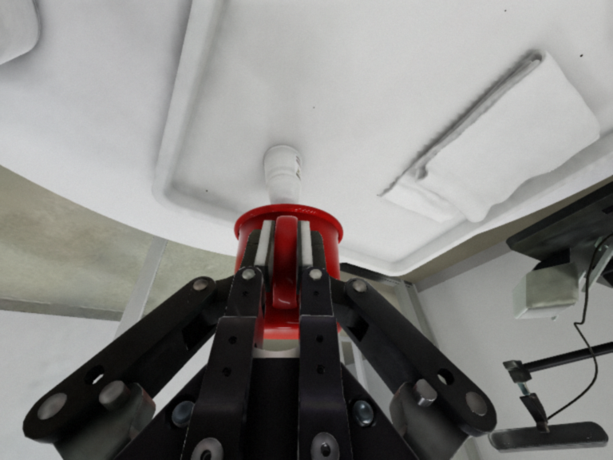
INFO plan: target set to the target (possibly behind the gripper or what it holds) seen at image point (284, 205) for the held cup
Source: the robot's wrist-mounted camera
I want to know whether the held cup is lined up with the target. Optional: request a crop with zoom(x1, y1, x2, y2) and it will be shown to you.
zoom(200, 140, 380, 320)
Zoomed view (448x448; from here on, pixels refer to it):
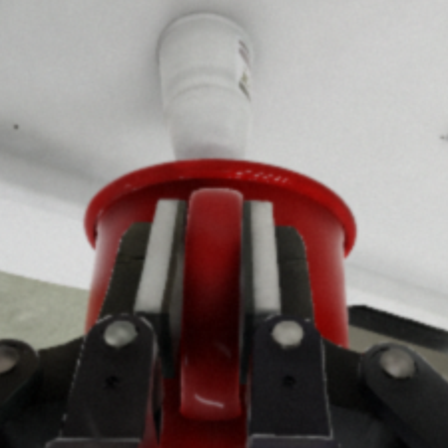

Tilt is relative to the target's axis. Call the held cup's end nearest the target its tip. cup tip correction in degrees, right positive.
-4

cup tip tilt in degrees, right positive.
4

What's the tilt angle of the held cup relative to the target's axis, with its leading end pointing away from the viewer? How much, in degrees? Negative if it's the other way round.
-10

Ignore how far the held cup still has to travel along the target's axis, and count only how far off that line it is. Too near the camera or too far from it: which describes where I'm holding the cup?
Too near the camera.

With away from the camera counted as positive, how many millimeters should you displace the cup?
7.1 mm
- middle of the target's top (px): (210, 162)
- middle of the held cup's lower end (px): (221, 230)
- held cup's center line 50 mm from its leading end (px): (216, 373)
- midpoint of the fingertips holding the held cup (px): (215, 234)
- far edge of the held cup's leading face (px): (224, 282)
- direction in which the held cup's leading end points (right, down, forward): [0.00, -0.87, 0.49]
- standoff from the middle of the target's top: 40.5 mm
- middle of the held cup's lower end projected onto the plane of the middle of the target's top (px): (218, 148)
